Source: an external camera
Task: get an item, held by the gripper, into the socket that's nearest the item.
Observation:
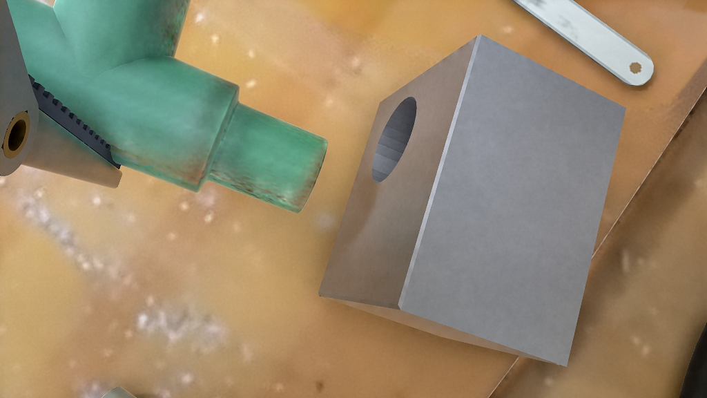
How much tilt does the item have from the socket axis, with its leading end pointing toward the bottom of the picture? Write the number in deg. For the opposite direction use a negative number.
-0.6

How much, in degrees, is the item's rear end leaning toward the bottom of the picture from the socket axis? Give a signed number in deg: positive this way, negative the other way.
0.6

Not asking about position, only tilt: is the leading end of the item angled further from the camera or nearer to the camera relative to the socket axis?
nearer

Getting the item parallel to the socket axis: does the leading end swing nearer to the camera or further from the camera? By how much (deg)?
4.1 degrees further

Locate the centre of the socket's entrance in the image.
(393, 139)

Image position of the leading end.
(312, 176)

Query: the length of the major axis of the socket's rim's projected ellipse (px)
93

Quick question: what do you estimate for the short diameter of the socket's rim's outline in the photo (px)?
27

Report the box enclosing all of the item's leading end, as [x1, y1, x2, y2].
[297, 139, 328, 215]

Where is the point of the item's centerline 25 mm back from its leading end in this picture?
(215, 138)

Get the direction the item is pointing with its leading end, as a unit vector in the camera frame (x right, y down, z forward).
[0.91, 0.35, 0.21]

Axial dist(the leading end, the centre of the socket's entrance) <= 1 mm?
no

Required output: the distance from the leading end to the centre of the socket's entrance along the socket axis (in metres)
0.016

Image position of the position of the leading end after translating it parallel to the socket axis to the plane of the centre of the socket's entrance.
(371, 200)

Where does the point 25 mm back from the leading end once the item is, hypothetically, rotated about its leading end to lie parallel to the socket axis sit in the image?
(215, 138)

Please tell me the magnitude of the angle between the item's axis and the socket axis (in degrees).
4.1
